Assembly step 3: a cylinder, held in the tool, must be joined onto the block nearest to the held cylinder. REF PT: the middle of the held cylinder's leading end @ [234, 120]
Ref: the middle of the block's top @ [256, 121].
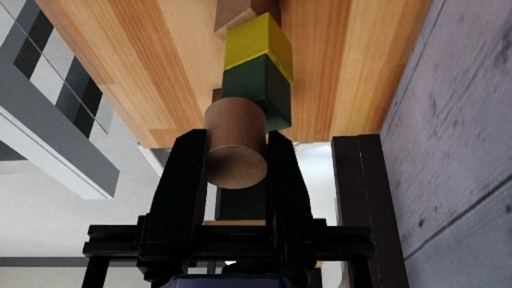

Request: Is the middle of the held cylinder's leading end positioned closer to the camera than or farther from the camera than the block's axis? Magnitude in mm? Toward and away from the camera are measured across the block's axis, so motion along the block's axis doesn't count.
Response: Closer, 7.4 mm
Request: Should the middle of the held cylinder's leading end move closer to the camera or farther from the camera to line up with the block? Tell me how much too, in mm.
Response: Farther, 7.4 mm
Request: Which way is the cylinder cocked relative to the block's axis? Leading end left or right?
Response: Left
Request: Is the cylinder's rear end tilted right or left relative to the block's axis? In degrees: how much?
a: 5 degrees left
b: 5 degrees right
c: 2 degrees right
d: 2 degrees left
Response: c
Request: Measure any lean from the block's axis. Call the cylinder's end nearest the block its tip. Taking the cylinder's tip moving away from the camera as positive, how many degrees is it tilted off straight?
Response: 12°
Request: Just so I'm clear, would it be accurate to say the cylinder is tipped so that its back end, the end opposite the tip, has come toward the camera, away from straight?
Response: Yes
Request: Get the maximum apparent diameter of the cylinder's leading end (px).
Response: 62 px
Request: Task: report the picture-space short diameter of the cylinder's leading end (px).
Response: 44 px
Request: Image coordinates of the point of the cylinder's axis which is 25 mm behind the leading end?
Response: [233, 162]
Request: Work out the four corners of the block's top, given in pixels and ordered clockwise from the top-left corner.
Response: [217, 115], [265, 98], [293, 128], [248, 141]
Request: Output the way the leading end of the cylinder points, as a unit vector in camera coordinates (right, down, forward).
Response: [-0.02, -0.74, 0.67]
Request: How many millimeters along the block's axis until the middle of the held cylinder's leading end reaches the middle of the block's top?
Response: 4.7 mm
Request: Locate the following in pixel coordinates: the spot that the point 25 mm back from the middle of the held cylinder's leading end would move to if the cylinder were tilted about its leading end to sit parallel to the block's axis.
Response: [231, 169]
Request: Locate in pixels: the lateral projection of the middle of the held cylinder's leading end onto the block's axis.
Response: [256, 129]
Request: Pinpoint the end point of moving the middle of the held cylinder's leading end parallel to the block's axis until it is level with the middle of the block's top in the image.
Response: [235, 112]
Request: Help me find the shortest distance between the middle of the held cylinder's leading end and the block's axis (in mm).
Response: 12.7 mm
